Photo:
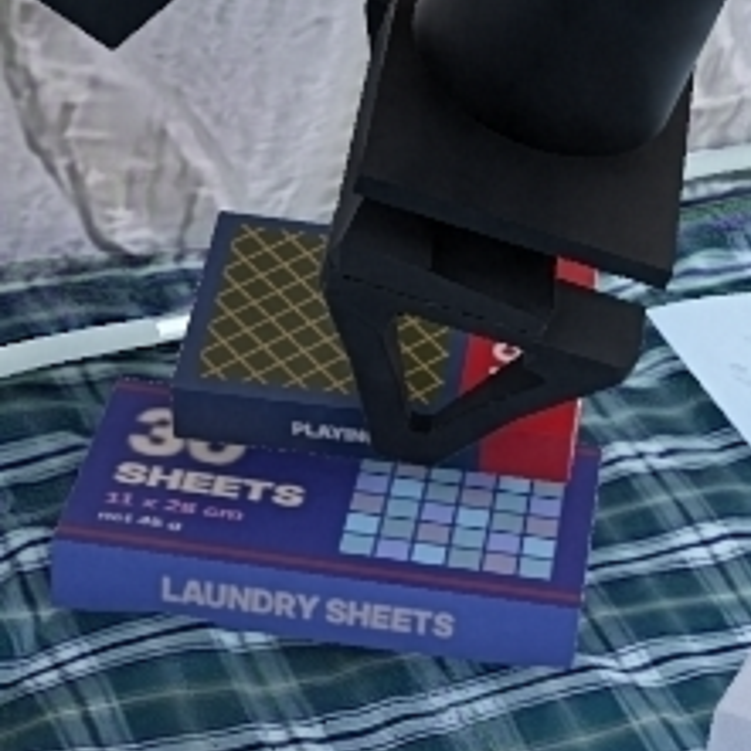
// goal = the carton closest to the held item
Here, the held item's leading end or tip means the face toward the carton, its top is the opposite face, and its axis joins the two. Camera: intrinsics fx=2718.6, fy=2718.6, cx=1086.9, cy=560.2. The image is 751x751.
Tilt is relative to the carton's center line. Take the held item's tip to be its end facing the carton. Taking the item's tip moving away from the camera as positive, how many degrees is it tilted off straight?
13°
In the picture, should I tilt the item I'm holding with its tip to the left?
Yes
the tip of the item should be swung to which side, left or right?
left
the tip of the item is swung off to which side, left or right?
right
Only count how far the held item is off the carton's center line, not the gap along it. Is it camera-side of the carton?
No.
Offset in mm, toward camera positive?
-31.8 mm
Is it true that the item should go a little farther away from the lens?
No
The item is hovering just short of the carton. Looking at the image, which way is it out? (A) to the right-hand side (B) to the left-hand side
A
